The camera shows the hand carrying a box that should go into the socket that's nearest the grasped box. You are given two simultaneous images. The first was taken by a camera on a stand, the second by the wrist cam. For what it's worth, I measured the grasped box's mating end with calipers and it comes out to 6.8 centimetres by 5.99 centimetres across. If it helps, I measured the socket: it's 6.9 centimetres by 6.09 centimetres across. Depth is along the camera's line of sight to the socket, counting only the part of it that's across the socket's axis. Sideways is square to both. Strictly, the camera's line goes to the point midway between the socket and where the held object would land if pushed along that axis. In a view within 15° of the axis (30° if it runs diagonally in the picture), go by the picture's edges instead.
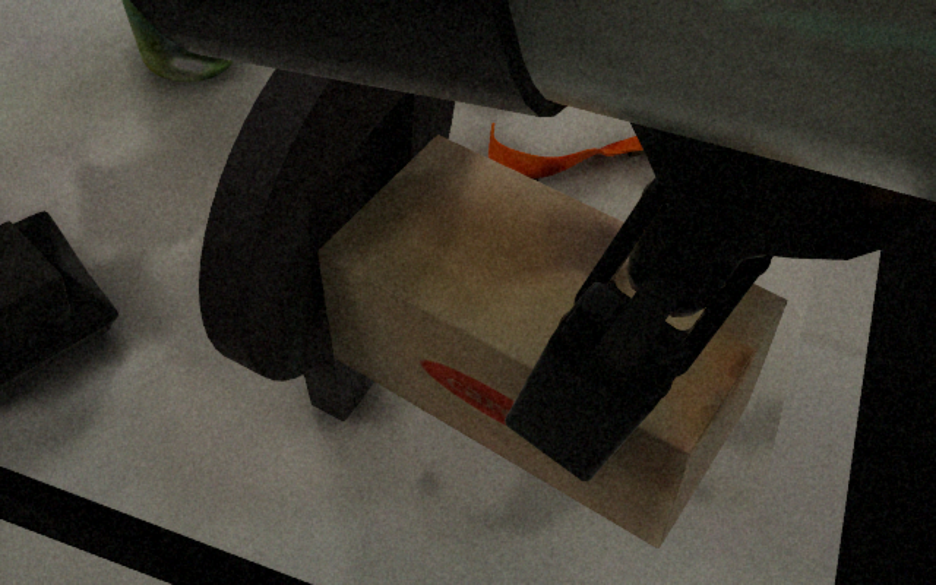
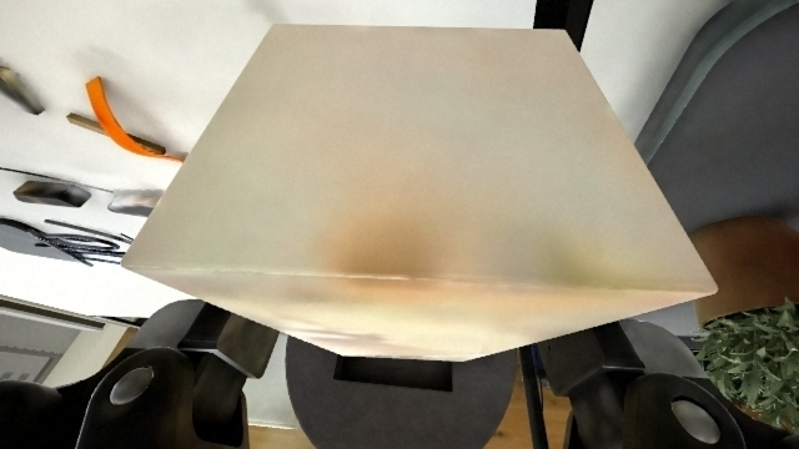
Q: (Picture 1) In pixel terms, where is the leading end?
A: (384, 247)

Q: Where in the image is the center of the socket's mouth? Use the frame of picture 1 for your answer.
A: (363, 202)

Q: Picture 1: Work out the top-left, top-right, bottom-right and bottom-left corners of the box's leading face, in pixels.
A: (316, 251), (437, 133), (439, 243), (333, 358)

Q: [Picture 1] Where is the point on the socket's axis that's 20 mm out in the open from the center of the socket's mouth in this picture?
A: (411, 224)

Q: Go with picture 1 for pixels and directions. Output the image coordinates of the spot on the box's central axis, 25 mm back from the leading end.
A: (440, 277)

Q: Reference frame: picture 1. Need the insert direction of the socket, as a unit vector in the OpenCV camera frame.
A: [-0.88, -0.41, 0.24]

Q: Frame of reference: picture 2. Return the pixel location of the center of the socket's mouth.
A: (396, 329)

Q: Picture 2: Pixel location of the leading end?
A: (404, 304)

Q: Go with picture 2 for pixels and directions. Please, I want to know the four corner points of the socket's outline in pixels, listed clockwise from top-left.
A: (353, 280), (451, 285), (453, 392), (332, 379)

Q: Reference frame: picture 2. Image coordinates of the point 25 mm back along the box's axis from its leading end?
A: (405, 292)

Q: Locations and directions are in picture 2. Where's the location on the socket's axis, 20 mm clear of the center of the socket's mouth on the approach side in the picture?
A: (392, 320)

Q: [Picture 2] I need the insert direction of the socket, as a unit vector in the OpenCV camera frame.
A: [0.11, 0.57, 0.82]

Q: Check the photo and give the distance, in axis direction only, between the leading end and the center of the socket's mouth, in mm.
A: 12 mm

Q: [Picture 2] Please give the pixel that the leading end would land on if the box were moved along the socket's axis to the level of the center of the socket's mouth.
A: (406, 310)

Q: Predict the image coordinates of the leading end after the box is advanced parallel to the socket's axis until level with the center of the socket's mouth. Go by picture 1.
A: (355, 233)

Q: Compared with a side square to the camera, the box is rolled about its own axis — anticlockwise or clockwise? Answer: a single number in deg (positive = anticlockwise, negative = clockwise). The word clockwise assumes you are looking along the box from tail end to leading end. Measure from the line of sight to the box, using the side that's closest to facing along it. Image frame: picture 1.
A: -34

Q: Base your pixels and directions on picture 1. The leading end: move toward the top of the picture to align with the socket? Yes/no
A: Yes

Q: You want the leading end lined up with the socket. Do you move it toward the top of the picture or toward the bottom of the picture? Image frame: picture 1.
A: Up

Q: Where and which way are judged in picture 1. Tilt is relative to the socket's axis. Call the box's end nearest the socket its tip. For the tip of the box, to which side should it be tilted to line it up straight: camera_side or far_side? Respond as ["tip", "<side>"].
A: ["tip", "camera_side"]

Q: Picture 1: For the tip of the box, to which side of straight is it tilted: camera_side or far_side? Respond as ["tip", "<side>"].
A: ["tip", "far_side"]

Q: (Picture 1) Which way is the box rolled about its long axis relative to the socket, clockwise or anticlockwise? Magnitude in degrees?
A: Anticlockwise, 3°

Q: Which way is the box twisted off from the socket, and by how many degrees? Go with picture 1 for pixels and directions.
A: Counterclockwise, 3°

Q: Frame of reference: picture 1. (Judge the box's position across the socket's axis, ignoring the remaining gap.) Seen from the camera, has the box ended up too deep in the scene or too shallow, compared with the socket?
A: Too deep

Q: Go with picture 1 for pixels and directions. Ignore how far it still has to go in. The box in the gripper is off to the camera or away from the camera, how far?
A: Away from the camera, 6 mm.

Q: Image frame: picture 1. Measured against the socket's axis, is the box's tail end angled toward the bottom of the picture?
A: Yes

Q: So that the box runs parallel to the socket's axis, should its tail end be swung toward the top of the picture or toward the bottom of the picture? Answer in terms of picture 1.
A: Up
